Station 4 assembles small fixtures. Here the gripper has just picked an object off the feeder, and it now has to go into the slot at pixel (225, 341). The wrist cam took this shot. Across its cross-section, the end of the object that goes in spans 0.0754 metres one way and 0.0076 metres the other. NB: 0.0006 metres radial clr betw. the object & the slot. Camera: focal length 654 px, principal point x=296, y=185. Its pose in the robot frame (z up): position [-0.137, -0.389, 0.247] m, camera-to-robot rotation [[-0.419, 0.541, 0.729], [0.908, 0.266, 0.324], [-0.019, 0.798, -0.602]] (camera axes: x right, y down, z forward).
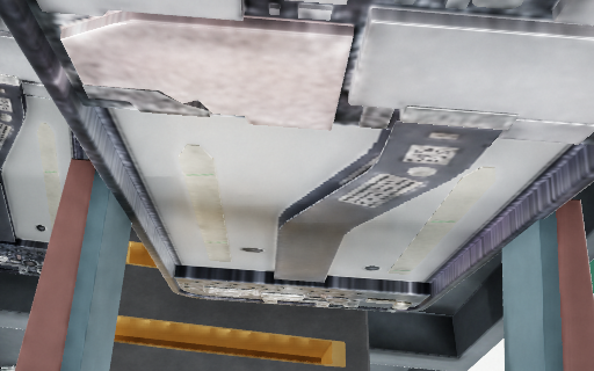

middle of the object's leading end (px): x=299, y=294
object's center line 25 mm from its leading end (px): x=303, y=276
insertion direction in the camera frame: [-0.23, 0.58, 0.78]
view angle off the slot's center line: 24°
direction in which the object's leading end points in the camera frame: [-0.05, 0.35, 0.93]
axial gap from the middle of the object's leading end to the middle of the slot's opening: 35.9 mm
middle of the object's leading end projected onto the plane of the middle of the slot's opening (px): x=275, y=340
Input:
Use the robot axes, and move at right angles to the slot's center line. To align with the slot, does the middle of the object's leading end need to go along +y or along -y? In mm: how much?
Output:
-y, 17.3 mm
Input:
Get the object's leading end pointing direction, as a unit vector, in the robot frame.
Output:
[0.89, 0.35, -0.28]
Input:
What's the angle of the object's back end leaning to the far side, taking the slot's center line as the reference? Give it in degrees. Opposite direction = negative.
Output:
-18
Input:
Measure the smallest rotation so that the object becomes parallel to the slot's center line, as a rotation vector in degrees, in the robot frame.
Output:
[3, -16, -9]
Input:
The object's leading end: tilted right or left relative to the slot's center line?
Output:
right
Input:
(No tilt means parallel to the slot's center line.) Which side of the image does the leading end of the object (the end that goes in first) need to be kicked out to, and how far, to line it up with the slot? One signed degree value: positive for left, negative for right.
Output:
4°
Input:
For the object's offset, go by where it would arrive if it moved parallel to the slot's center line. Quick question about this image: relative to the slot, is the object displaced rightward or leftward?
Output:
It's displaced rightward.
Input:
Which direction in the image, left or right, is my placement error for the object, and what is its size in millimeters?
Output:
Right, 16.1 mm
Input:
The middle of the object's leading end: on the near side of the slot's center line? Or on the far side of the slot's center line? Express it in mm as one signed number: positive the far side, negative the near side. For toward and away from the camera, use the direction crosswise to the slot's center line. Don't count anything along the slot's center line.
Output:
7.8
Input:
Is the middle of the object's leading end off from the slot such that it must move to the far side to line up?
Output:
no
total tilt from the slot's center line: 19°
